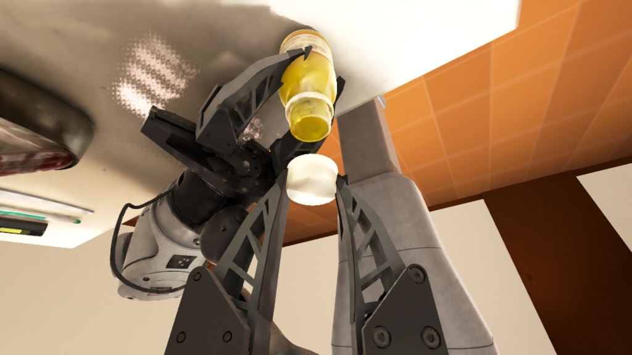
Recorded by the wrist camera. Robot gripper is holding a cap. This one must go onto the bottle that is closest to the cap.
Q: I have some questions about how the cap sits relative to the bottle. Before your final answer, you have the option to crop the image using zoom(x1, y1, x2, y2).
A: zoom(240, 90, 380, 230)
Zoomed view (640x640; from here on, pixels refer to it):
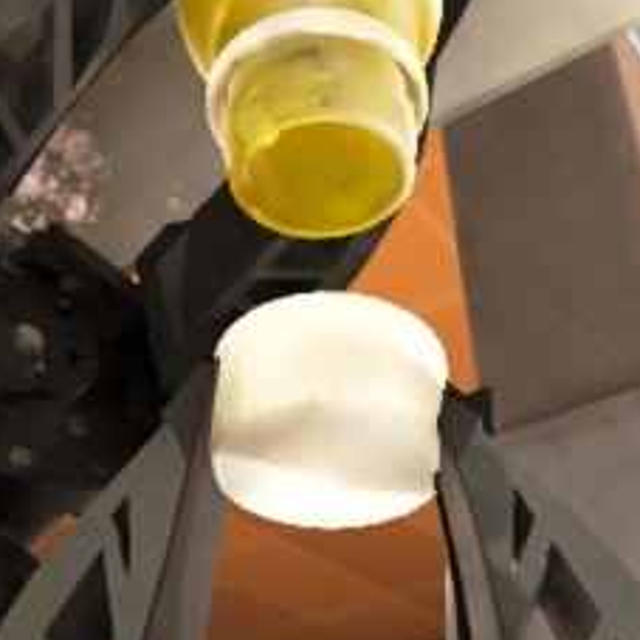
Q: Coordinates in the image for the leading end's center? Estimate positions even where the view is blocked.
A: [330, 368]
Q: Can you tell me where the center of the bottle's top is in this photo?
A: [318, 180]
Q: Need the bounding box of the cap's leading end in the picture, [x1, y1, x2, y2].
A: [215, 290, 445, 433]
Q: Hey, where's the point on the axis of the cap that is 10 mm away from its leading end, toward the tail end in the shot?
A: [329, 428]
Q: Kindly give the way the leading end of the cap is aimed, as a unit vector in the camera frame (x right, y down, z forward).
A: [0.00, -0.80, 0.59]
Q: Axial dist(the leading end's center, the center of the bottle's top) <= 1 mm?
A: No
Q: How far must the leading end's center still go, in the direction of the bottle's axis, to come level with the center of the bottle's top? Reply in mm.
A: 23.7 mm
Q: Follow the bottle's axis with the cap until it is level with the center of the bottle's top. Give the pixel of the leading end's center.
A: [321, 232]
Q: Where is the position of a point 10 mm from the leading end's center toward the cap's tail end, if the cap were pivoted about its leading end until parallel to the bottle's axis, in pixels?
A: [334, 433]
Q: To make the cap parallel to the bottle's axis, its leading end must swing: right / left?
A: Left
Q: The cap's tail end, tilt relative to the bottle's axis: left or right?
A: Left
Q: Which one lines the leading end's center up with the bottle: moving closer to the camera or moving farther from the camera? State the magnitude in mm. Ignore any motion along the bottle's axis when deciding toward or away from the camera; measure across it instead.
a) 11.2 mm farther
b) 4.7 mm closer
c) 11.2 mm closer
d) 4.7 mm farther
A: c
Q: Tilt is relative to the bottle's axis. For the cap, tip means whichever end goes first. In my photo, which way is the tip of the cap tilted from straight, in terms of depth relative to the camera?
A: Away from the camera
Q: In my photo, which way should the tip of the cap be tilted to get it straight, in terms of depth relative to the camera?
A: Toward the camera
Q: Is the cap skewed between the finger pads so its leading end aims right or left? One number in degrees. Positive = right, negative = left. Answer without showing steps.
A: 0.0
